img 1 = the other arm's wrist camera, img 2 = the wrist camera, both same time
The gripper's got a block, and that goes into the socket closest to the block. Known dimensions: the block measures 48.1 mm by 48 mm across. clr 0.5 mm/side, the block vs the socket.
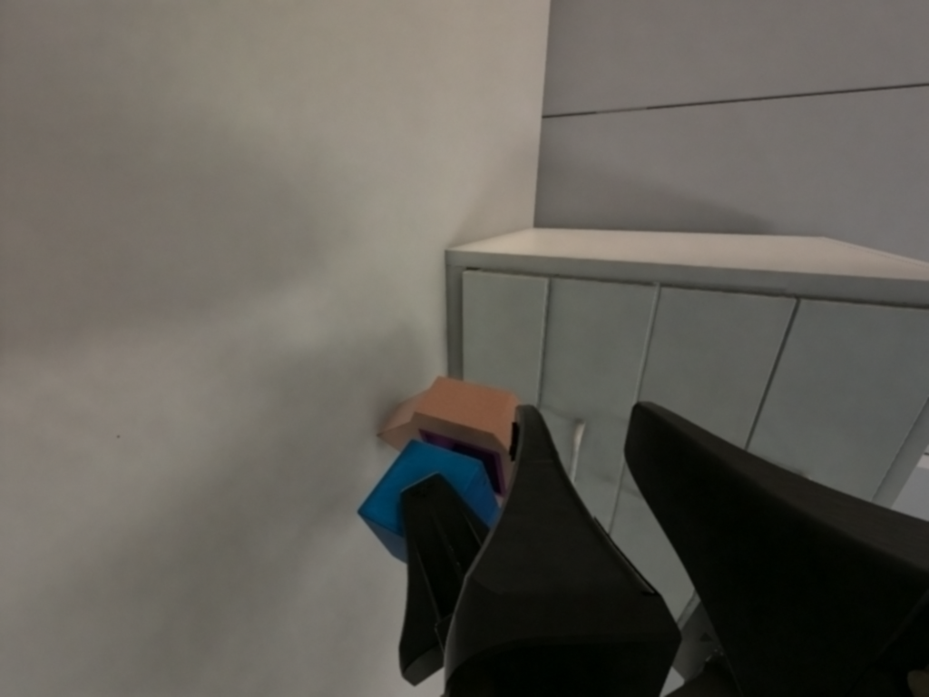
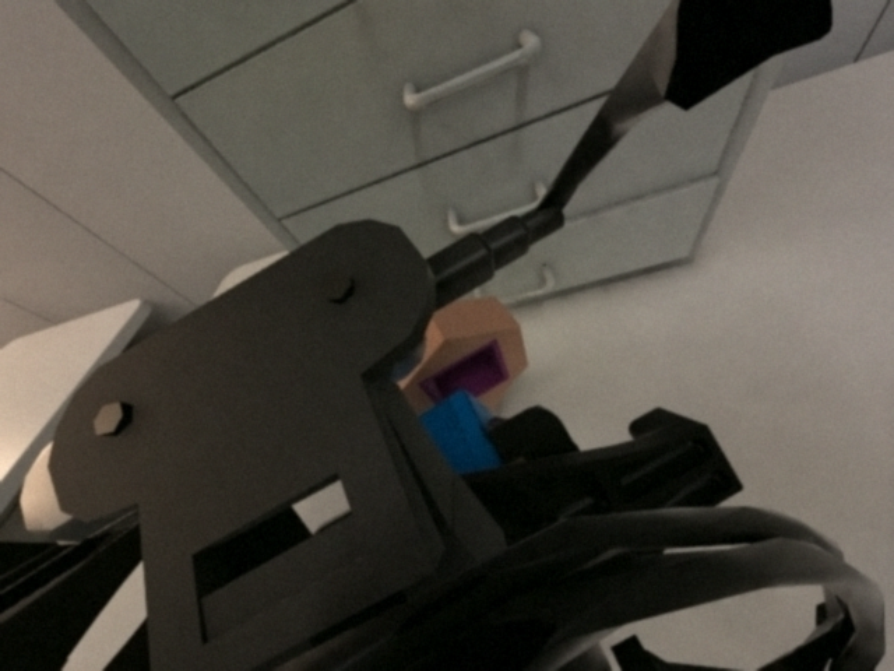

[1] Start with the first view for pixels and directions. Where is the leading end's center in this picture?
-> (456, 474)

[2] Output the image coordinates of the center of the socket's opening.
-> (463, 464)

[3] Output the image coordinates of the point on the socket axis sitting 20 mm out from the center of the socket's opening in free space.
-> (450, 491)

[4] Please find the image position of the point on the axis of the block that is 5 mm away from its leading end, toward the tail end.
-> (452, 481)

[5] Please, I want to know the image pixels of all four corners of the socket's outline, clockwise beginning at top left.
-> (424, 433), (494, 454), (501, 494), (439, 472)

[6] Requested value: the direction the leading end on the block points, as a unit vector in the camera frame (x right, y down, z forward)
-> [0.49, -0.61, 0.62]

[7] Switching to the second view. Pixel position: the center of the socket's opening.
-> (468, 380)

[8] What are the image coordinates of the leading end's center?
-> (444, 418)

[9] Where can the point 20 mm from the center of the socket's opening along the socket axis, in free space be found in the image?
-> (481, 404)

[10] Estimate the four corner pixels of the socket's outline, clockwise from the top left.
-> (424, 383), (492, 344), (504, 378), (448, 411)

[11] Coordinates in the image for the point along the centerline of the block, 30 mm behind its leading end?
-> (464, 464)

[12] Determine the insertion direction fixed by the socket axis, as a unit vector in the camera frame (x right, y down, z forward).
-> [-0.39, -0.67, 0.64]

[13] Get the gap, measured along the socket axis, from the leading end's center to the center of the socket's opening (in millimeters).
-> 19 mm

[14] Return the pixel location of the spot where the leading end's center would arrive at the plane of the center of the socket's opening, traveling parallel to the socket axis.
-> (433, 393)

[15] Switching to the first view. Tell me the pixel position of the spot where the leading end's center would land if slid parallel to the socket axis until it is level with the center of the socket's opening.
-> (470, 446)

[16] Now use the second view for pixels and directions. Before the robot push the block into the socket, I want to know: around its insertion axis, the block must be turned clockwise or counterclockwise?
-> Clockwise

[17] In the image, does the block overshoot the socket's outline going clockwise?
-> No.

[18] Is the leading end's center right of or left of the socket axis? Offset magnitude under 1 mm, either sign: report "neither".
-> Left

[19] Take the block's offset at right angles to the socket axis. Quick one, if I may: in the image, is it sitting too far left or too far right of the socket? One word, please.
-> left

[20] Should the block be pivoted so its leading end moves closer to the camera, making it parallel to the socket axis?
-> No

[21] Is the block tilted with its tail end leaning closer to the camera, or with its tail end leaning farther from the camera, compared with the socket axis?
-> Farther
